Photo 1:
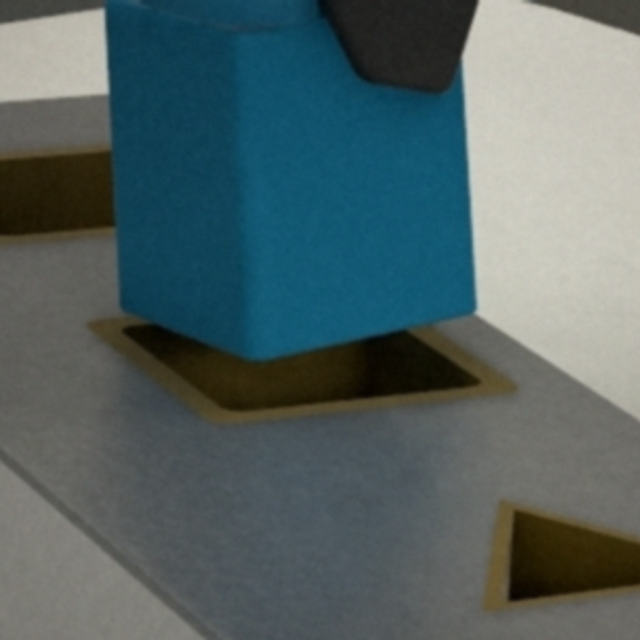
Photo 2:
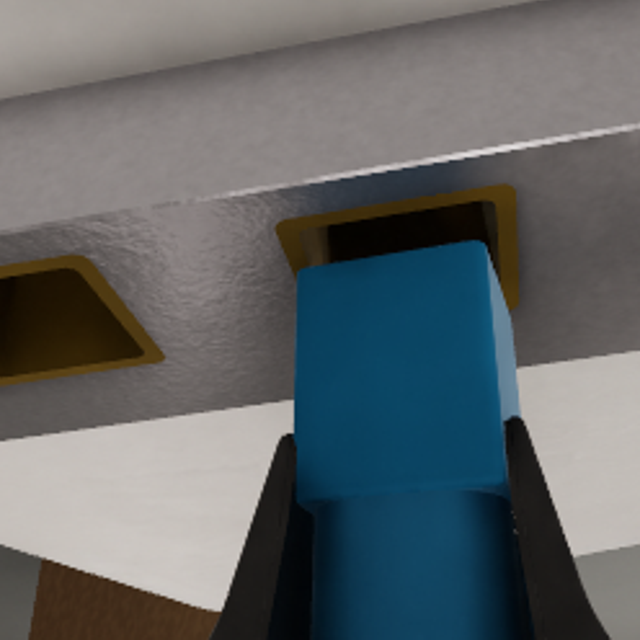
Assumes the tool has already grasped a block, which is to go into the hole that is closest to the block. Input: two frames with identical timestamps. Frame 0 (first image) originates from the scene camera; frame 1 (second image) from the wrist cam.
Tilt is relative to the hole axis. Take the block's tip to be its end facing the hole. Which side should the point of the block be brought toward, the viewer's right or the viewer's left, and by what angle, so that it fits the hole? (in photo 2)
The viewer's left, 4°
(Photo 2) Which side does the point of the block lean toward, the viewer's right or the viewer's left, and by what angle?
The viewer's right, 4°
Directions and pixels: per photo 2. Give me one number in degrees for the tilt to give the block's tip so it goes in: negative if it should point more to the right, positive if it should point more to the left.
+4°
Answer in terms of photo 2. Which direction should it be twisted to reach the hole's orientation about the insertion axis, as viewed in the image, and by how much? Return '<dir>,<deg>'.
clockwise,7
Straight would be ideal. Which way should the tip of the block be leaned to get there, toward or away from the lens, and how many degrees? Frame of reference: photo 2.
Away from the lens, 4°
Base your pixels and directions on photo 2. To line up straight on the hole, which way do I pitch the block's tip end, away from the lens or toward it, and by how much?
Away from the lens, 4°
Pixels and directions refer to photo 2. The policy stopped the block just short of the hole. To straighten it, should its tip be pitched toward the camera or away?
Its tip should be pitched away from the camera.
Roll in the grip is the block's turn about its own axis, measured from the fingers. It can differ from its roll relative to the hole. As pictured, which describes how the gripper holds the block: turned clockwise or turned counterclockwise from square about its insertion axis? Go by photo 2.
It's held turned counterclockwise from square.
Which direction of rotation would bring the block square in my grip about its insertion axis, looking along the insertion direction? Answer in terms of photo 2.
Clockwise
